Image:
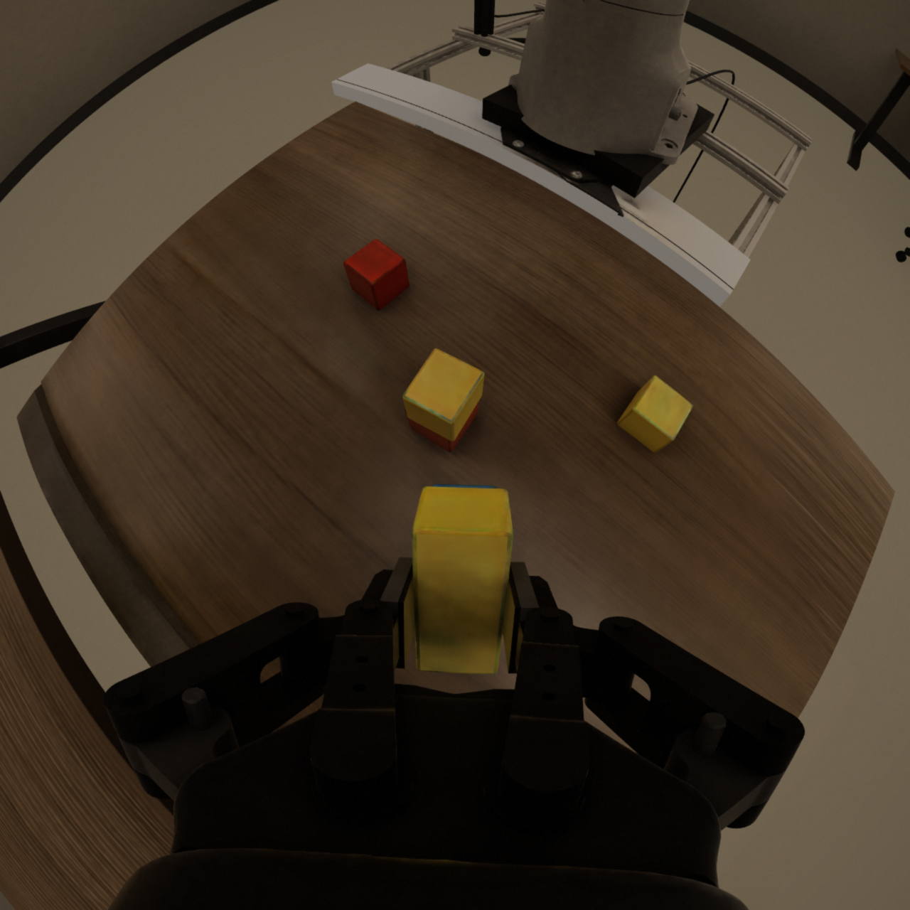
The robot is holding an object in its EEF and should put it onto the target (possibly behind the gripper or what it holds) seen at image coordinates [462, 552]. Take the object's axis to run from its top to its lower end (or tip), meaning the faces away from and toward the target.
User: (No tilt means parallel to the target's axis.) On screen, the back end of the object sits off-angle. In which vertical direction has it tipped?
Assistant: Down

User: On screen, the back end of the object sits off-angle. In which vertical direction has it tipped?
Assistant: Down

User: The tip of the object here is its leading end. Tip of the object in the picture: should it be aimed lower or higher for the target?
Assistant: lower

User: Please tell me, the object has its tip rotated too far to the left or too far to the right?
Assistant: Too far to the right.

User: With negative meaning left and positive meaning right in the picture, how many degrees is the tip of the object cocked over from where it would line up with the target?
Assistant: 2°

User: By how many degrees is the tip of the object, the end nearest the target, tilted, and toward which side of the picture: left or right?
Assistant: 2° to the right

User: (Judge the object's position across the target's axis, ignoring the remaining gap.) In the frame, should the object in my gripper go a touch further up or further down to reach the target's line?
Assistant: up
